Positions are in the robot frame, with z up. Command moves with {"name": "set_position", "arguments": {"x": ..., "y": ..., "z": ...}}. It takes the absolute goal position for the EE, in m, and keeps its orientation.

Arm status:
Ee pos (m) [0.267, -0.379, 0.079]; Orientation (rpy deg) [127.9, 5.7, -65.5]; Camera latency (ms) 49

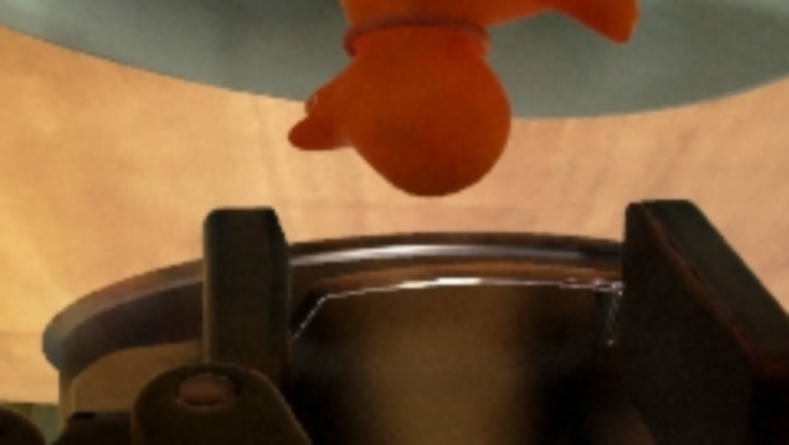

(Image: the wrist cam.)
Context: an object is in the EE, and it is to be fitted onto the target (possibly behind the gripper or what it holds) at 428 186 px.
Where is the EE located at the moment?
[0.267, -0.379, 0.079]

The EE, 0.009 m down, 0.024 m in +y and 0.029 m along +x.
{"name": "set_position", "arguments": {"x": 0.296, "y": -0.355, "z": 0.070}}
